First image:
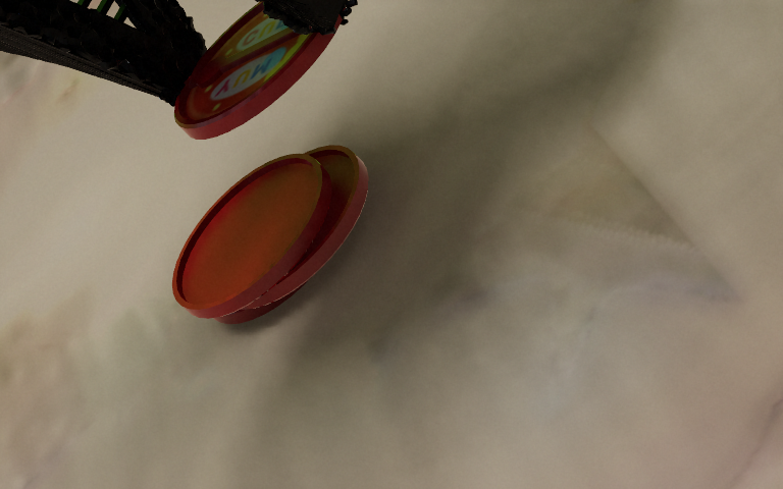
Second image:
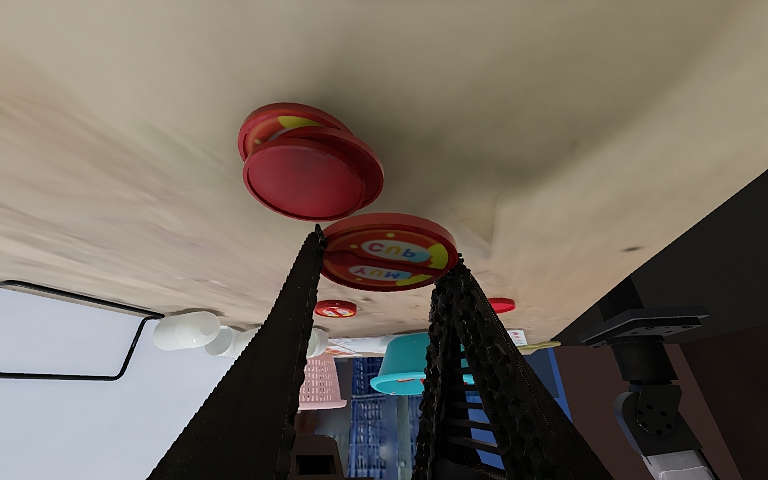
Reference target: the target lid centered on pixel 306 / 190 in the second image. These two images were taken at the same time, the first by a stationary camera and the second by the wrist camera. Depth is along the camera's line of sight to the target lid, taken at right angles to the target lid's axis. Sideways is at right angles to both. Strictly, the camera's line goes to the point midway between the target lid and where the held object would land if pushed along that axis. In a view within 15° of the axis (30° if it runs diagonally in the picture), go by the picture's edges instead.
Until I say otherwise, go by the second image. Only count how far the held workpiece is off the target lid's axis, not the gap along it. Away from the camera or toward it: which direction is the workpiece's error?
Toward the camera.

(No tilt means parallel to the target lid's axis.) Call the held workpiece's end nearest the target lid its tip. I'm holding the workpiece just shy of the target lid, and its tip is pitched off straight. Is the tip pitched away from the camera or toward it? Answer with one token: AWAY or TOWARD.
AWAY

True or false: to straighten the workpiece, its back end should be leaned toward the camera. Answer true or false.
false

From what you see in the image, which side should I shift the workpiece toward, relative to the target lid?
The left

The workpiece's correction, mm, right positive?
-32 mm

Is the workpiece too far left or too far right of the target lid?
right
